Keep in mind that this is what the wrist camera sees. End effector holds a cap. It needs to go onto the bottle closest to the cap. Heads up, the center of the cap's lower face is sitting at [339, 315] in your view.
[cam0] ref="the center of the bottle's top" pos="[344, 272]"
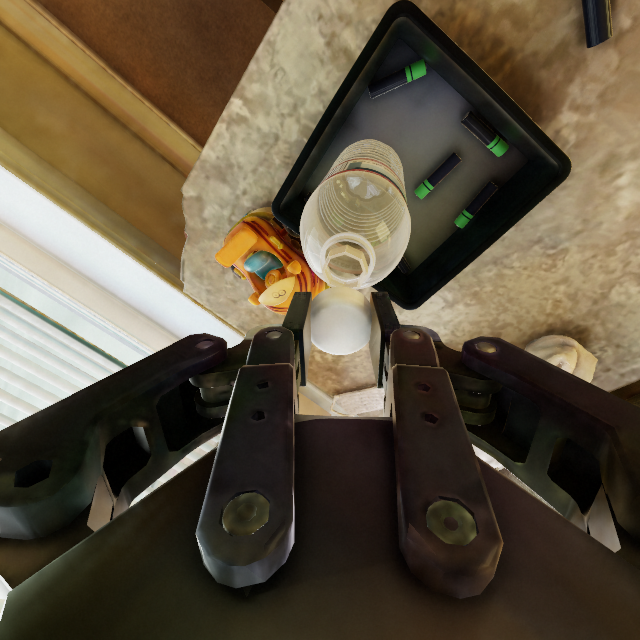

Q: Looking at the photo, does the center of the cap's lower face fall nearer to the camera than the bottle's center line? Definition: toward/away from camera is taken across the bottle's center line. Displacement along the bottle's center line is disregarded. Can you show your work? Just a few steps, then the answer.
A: Leading end at [339, 315], bottle at [344, 272]
Gap along the axis ≈ 27.5 mm
Pushed straight on, it lands at [347, 282]
Its miss has a component of 9.0 px further from the camera
Scale that way ≈ 1.86 px/mm
Offset = 9.0 / 1.86 = 4.8 mm
Final answer: no
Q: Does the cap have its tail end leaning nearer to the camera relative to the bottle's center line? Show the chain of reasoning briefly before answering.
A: If it were straight, the cap would be seen about 36° from end-on
It's seen about 31° from end-on
Its tail end leans 36 - 31 = 5° nearer to the camera, so its leading end points further from the camera
Final answer: yes
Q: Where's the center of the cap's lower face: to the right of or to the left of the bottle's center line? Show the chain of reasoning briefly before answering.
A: Leading end at [339, 315], bottle at [344, 272]
Gap along the axis ≈ 27.5 mm
Pushed straight on, it lands at [347, 282]
Its miss has a component of 5.0 px to the right
Scale that way ≈ 2.11 px/mm
Offset = 5.0 / 2.11 = 2.4 mm
Final answer: right
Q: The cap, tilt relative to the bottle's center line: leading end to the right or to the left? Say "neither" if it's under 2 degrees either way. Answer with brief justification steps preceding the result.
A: Leading end at [339, 315]
10 mm back along its center line: [340, 328]
If it were straight, that would be at [336, 330]
The difference has a component of 2.9 px to the right
At about 2.57 px/mm, that's 2.9 / 2.57 = 1.1 mm
Its tail end leans asin(1.1 / 10) = 6° that way, so its leading end points to the left
Final answer: left
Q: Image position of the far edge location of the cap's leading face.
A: [334, 341]
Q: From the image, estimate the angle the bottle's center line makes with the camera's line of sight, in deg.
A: 28
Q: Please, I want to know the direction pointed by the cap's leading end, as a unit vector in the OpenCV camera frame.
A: [0.04, -0.53, 0.85]
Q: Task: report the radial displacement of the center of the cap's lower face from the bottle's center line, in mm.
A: 5.4
